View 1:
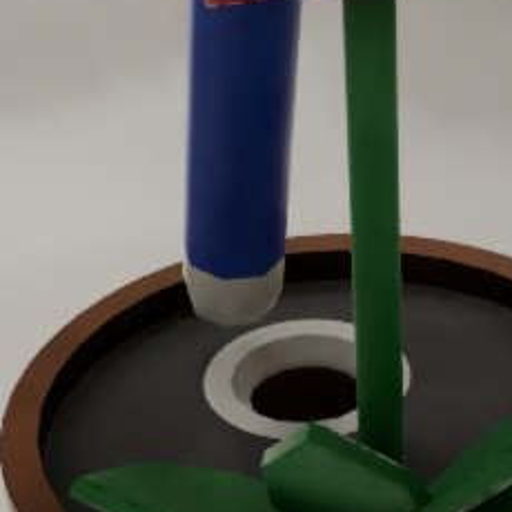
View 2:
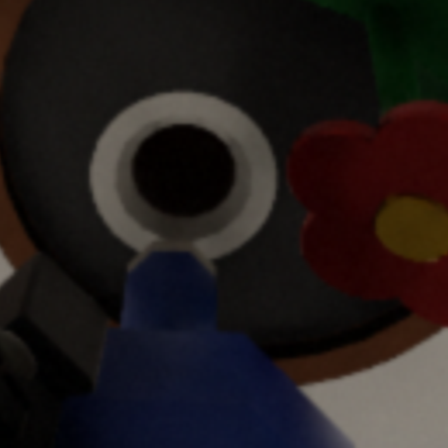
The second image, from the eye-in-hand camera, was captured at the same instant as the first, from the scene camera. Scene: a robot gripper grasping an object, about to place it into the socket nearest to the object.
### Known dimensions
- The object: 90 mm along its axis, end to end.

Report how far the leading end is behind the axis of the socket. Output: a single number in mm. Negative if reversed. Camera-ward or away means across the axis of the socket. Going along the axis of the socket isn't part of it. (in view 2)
10

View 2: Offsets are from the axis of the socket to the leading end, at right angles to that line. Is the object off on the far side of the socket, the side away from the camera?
Yes

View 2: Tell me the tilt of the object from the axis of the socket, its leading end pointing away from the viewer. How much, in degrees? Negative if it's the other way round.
8

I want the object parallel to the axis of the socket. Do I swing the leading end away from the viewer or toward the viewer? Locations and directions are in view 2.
toward

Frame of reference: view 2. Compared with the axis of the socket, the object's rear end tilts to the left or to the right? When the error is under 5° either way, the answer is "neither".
neither

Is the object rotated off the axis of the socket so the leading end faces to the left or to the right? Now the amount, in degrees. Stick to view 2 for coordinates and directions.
left, 1°
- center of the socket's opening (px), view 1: (306, 377)
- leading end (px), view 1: (231, 301)
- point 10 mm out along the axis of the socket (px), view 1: (301, 298)
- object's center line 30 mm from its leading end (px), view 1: (242, 55)
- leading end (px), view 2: (171, 274)
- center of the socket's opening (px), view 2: (182, 178)
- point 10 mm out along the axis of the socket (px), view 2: (179, 212)
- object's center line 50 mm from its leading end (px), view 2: (163, 437)
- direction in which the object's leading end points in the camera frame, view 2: [0.13, -0.23, 0.97]
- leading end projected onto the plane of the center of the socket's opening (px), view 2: (173, 252)
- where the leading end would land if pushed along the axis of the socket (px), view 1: (235, 349)
